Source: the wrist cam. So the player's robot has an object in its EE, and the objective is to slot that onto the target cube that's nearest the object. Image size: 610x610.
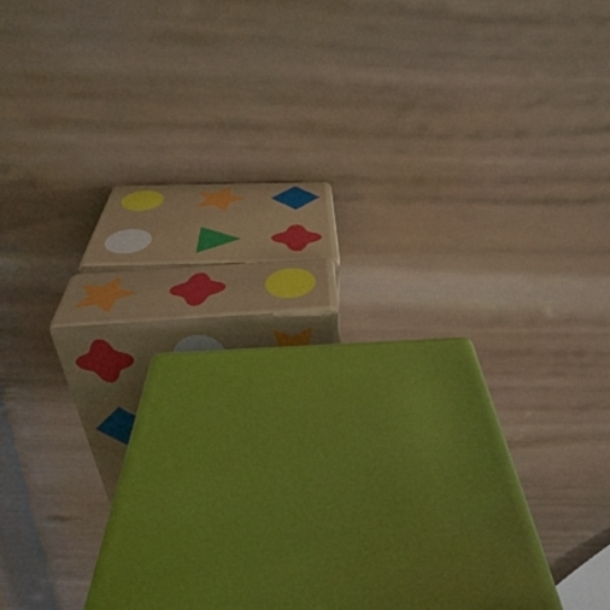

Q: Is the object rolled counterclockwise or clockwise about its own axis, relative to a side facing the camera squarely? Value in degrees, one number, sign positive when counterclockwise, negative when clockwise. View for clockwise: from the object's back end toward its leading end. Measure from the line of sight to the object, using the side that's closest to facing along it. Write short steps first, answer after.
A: Across its leading end, its midline runs from (175, 460) to (461, 445)
Square to the camera, that would run from (175, 459) to (460, 447)
So it's rolled about 1° counterclockwise
Answer: 1
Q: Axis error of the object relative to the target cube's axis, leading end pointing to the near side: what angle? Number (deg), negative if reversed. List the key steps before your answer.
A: If it were straight, the object would be seen about 49° from end-on
It's seen about 48° from end-on
Its back end leans 49 - 48 = 1° to the near side, so its leading end points to the far side
Answer: -1
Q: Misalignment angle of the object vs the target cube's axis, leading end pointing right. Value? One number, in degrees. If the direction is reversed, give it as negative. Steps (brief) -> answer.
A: Leading end at (318, 453)
30 mm back along its center line: (323, 594)
If it were straight, that would be at (326, 598)
The difference has a component of 2.7 px left
At about 6.14 px/mm, that's 2.7 / 6.14 = 0.4 mm
Its back end leans asin(0.4 / 30) = 1° that way, so its leading end points right
Answer: 1
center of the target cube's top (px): (212, 421)
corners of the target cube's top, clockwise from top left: (44, 327), (339, 308), (347, 496), (109, 512)
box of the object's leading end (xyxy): [151, 332, 471, 550]
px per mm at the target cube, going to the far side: 3.4
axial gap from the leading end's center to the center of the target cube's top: 9.3 mm
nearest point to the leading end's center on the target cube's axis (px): (208, 456)
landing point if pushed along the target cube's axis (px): (316, 418)
